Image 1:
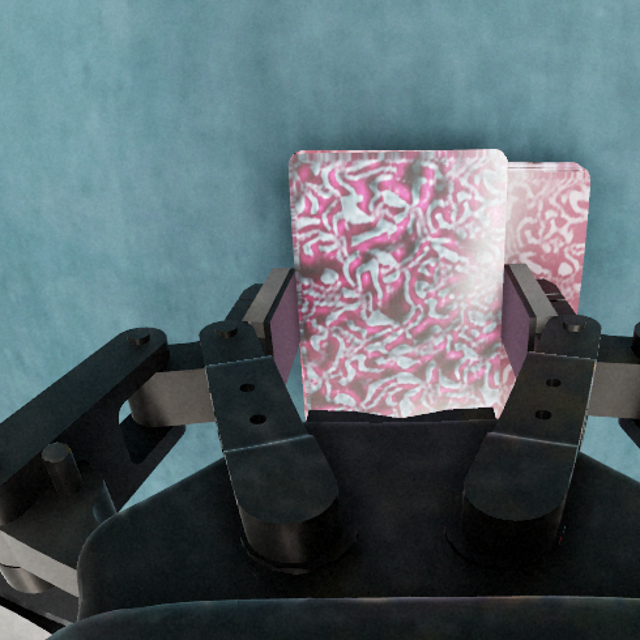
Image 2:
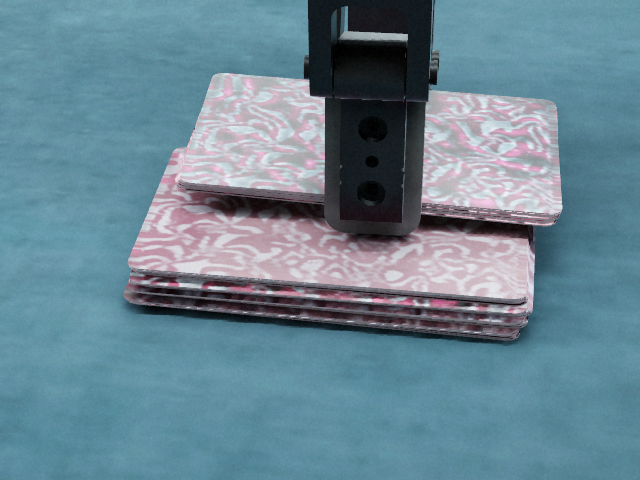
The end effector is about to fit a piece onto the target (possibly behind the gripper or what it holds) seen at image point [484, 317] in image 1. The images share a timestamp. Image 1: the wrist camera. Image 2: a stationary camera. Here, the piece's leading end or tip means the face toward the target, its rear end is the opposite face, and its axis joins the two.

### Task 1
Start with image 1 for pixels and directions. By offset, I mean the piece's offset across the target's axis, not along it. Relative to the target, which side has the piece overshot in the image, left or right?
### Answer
Left
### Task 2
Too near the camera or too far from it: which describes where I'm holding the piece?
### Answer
Too near the camera.
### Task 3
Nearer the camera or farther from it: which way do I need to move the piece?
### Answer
Farther from it.
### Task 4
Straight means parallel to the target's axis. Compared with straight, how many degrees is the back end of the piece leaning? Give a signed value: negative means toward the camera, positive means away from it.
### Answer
-2°
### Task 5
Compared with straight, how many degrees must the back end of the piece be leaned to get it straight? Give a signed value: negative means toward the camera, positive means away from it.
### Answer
+2°
